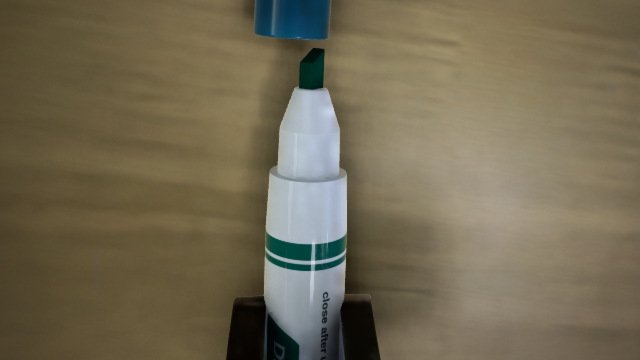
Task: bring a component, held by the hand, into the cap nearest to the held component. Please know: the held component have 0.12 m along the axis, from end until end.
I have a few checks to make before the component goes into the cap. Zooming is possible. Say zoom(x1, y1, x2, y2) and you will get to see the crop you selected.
zoom(240, 0, 420, 180)
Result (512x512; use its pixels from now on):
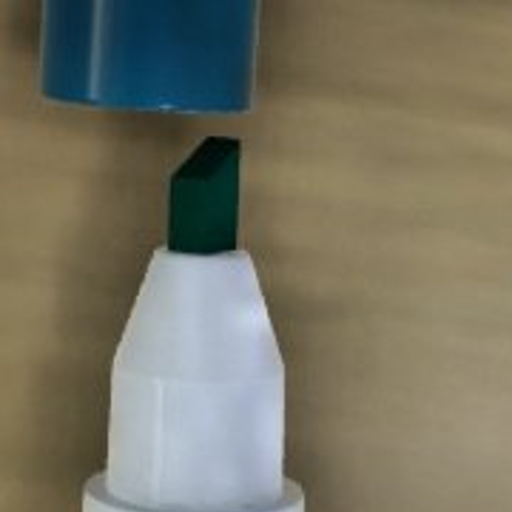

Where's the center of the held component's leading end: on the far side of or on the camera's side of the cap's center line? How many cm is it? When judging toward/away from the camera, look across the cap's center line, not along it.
Hard to tell from this view: probably between 0.90 cm to the camera's side and 0.60 cm to the far side. A closer look or another angle would help.

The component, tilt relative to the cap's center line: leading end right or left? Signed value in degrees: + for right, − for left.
-2

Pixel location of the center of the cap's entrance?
(146, 104)

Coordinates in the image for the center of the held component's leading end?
(213, 138)

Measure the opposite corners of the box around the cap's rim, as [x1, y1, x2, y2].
[51, 96, 240, 112]

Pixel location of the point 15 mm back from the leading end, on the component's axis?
(205, 355)

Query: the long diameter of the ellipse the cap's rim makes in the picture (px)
189

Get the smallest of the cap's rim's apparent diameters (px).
11

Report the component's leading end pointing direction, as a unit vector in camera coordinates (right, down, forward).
[0.04, -0.96, -0.28]

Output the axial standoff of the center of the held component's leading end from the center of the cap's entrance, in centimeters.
0.18

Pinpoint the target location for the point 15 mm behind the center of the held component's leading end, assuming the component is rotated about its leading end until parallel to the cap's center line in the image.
(199, 354)

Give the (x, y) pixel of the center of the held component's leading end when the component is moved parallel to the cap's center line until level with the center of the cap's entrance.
(215, 110)

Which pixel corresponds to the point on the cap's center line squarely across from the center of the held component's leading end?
(144, 131)
